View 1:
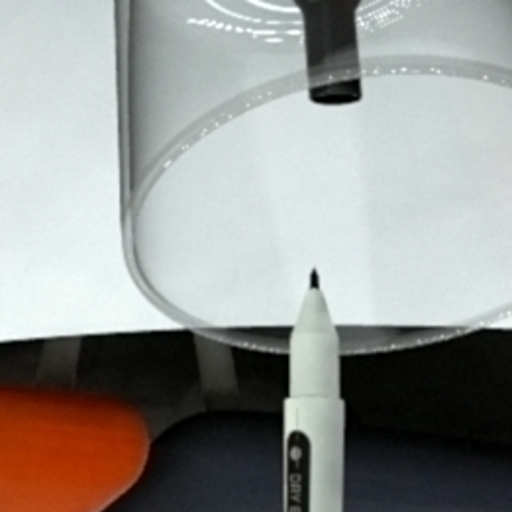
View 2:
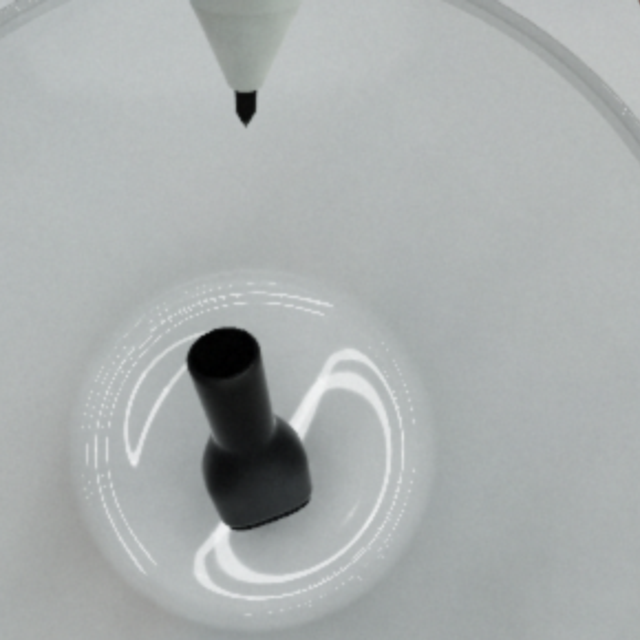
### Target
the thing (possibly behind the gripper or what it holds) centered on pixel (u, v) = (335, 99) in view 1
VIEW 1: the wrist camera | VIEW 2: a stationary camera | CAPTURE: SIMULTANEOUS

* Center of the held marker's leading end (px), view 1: [314, 265]
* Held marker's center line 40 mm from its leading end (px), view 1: [313, 477]
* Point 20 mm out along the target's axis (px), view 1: [343, 197]
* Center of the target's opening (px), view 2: [222, 353]
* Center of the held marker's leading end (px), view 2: [245, 128]
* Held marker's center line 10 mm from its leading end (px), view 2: [246, 35]
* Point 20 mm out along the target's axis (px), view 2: [188, 238]
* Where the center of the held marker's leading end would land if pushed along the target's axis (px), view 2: [285, 358]
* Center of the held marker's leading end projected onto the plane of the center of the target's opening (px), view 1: [301, 93]

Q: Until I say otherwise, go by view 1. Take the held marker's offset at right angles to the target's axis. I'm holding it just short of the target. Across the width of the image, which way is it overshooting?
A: To the left.

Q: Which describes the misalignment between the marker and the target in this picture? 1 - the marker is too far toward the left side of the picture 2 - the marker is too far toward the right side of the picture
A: 1

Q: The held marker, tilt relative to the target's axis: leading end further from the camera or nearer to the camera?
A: Further

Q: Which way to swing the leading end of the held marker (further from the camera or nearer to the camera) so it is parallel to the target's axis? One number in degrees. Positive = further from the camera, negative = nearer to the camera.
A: -12.4

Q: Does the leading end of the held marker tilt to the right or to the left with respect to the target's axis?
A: Right

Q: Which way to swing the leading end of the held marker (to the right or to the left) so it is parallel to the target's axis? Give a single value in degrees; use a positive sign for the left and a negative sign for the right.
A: 2.6

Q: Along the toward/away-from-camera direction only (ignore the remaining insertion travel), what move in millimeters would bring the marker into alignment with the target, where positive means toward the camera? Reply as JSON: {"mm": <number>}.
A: {"mm": -6}

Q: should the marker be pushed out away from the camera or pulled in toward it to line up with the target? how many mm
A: pushed out away from the camera, 6 mm
